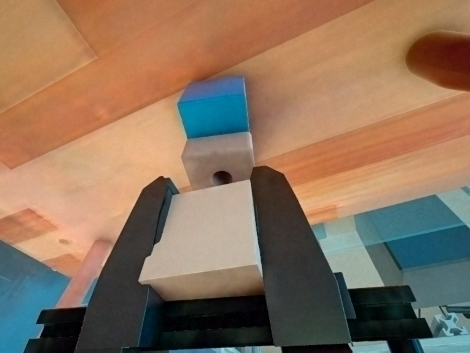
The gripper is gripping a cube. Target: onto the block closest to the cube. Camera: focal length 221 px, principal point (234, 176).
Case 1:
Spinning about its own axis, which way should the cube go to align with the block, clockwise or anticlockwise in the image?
It should go clockwise.
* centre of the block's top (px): (221, 179)
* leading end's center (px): (219, 215)
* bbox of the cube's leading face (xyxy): [165, 179, 265, 242]
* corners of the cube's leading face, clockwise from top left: (165, 196), (249, 179), (265, 231), (195, 242)
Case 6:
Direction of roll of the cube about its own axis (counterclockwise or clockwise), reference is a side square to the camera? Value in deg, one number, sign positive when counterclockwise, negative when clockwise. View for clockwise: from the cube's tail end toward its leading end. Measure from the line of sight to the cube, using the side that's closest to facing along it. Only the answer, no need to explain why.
20
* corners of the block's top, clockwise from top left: (178, 155), (252, 146), (258, 199), (196, 205)
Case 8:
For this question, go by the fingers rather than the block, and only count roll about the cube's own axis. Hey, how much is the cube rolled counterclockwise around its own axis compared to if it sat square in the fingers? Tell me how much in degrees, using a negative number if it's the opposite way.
6
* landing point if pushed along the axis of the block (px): (222, 179)
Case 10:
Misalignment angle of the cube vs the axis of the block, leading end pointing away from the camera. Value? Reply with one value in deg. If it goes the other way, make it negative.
-1
